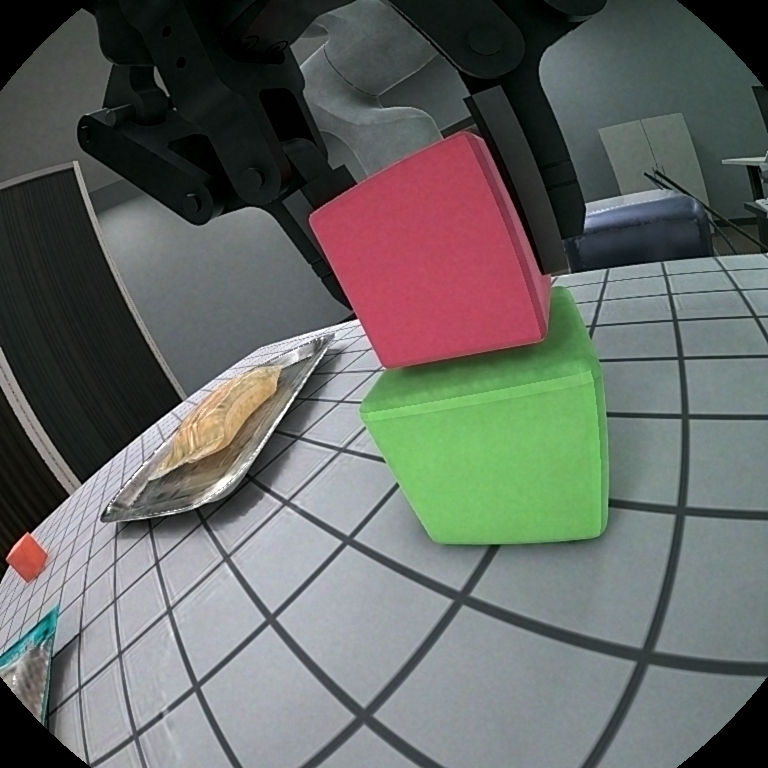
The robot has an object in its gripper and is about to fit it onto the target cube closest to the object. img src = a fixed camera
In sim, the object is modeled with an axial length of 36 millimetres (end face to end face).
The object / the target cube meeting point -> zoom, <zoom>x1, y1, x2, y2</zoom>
<zoom>280, 50, 730, 500</zoom>
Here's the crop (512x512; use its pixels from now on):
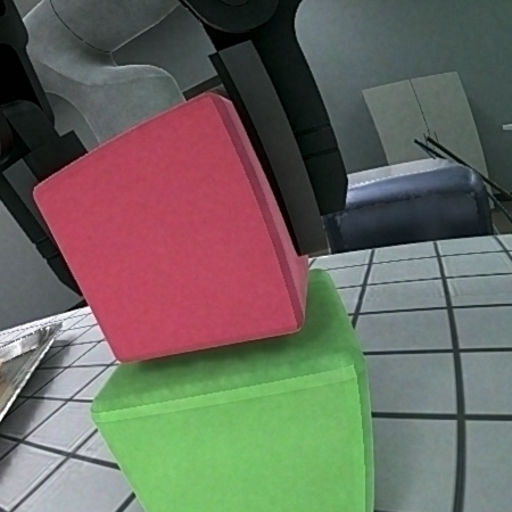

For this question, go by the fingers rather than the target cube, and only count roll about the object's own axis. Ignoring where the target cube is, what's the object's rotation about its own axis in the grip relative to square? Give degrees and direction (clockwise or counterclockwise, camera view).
7° clockwise

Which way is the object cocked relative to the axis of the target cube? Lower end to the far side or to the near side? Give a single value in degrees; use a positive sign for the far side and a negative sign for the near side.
1

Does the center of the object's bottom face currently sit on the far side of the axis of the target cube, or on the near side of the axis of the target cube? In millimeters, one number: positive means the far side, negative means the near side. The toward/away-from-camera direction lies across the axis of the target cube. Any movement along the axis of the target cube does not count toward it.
-0.6

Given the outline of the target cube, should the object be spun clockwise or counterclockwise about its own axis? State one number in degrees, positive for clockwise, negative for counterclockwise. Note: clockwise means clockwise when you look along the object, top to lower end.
-6

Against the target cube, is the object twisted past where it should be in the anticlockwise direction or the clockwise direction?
clockwise

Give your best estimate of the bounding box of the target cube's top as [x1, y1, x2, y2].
[83, 263, 358, 405]

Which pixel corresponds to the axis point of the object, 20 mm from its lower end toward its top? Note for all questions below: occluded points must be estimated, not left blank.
(187, 215)

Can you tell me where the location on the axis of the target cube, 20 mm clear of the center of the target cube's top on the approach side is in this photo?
(189, 230)

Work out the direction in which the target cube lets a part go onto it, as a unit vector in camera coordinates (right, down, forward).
[0.42, 0.83, 0.37]

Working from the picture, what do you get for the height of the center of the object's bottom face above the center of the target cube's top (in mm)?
2.9 mm

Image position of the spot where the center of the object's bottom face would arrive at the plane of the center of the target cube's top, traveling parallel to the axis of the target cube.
(229, 321)
